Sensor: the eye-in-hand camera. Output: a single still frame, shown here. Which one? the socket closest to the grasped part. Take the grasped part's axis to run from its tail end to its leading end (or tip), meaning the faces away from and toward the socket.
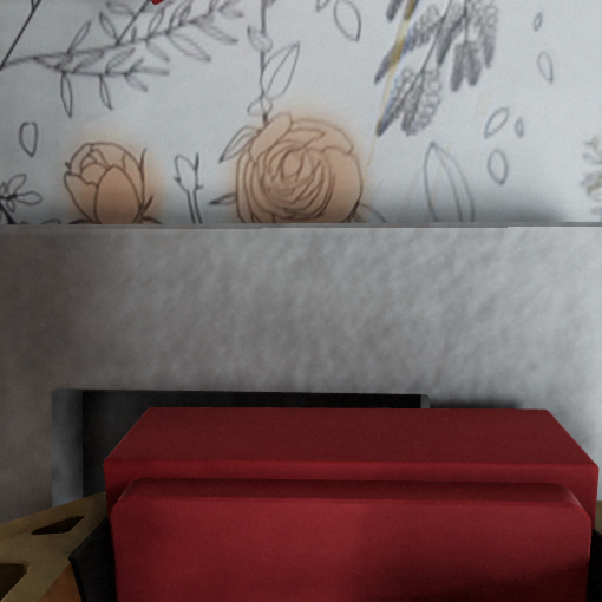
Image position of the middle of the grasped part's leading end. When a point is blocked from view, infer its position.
(344, 499)
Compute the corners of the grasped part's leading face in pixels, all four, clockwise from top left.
(146, 406), (550, 408), (539, 591), (159, 581)
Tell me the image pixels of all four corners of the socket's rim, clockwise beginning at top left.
(51, 388), (430, 394), (428, 590), (52, 576)
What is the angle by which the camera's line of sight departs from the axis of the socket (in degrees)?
21 degrees
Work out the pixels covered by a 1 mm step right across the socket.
5.8
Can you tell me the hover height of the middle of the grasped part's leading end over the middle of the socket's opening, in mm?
3.0 mm
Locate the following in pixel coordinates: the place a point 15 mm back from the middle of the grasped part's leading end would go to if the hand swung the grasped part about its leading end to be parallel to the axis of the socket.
(344, 536)
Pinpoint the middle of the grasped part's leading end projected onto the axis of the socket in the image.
(233, 493)
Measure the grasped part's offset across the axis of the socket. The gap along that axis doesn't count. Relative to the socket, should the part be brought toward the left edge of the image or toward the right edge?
It should be brought toward the left edge.
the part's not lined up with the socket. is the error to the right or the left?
to the right
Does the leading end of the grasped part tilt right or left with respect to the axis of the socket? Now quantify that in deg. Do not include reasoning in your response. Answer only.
left, 3 degrees
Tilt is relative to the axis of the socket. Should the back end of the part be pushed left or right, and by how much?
Left, 3°
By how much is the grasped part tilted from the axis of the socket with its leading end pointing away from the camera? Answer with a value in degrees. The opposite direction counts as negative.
-9
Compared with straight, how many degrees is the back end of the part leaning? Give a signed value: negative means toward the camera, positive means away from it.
+9°
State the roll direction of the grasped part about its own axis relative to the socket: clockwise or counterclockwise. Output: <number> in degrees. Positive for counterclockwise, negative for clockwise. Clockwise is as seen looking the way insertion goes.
1
